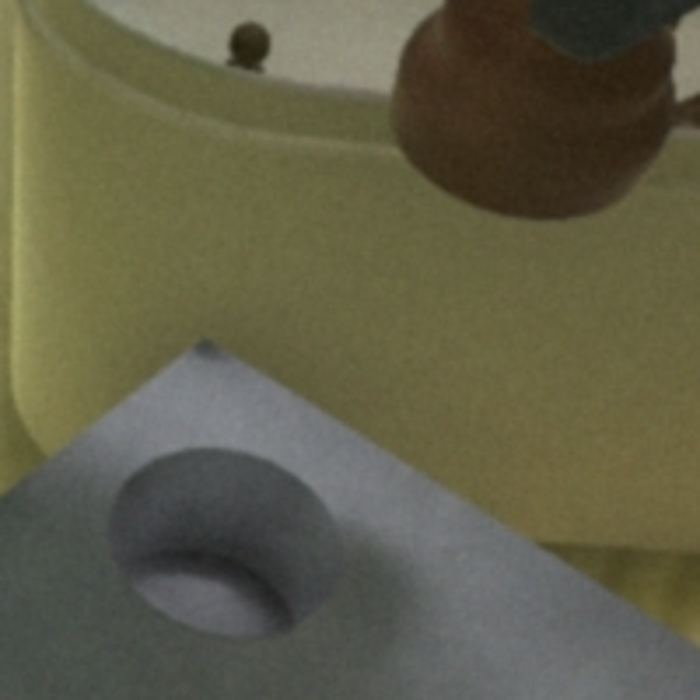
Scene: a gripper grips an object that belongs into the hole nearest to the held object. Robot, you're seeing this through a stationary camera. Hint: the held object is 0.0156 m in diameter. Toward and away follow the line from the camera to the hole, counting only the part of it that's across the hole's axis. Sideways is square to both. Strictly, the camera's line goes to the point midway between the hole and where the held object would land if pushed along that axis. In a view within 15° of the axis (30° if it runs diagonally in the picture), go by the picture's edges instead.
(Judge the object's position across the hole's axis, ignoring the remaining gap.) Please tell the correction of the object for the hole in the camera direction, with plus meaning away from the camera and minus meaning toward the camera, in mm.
-7.6 mm

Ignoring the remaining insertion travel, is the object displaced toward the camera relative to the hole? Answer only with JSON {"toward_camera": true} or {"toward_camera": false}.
{"toward_camera": false}

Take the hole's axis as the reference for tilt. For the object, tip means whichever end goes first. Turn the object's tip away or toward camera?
toward

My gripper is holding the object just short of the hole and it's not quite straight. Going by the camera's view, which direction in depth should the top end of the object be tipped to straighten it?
Away from the camera

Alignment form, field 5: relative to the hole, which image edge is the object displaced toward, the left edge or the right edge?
Right edge
